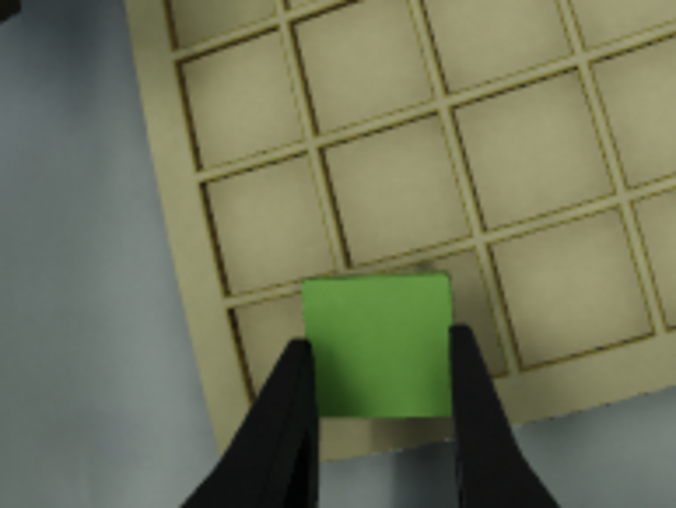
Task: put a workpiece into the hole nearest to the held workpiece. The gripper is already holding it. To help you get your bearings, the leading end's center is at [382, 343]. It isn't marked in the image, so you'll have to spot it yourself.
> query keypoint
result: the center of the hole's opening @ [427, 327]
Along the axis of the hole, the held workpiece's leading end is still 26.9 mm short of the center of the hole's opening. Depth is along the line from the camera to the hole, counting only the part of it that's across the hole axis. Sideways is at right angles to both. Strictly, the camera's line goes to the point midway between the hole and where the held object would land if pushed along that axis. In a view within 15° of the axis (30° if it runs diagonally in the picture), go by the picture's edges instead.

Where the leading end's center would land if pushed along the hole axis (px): [424, 324]
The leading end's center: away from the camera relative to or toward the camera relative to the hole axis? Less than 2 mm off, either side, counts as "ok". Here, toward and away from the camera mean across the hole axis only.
ok
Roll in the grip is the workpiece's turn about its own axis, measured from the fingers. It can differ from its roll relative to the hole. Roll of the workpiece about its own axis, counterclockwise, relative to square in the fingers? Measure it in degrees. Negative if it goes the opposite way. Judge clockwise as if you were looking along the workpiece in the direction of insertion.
1
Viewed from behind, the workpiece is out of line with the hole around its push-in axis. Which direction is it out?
Clockwise
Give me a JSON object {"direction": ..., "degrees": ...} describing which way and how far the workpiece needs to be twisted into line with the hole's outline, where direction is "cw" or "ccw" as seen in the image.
{"direction": "ccw", "degrees": 12}
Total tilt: 12 degrees
